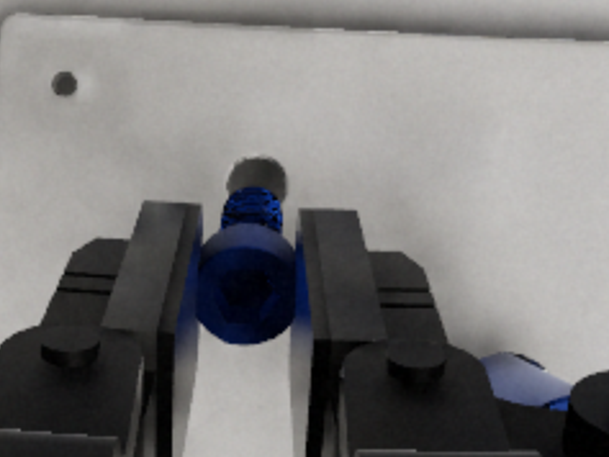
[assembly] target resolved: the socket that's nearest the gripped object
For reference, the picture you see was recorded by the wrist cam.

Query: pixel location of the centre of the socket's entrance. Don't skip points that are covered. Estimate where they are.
[256, 184]
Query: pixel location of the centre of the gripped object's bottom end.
[252, 213]
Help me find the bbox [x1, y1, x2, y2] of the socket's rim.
[225, 154, 287, 215]
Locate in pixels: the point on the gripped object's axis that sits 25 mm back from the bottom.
[246, 286]
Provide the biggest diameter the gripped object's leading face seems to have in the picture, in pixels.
60 px
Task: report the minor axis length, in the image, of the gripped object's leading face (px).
56 px
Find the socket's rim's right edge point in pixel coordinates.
[287, 184]
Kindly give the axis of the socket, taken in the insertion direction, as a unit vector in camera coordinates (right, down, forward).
[0.01, 0.22, 0.98]
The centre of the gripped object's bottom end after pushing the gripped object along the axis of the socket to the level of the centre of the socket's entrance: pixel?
[252, 214]
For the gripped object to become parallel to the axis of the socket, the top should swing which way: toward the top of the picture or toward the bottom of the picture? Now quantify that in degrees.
Up, 20.1°
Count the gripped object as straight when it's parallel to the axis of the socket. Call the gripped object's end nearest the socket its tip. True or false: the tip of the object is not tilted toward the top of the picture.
False
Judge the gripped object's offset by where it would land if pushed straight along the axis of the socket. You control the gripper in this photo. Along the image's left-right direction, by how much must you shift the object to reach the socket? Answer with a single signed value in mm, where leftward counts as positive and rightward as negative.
-0.6 mm
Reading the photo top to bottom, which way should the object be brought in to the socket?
Toward the top
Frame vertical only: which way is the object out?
Toward the bottom
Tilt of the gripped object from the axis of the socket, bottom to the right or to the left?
Right
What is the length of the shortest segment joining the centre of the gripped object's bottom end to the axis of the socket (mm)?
4.3 mm
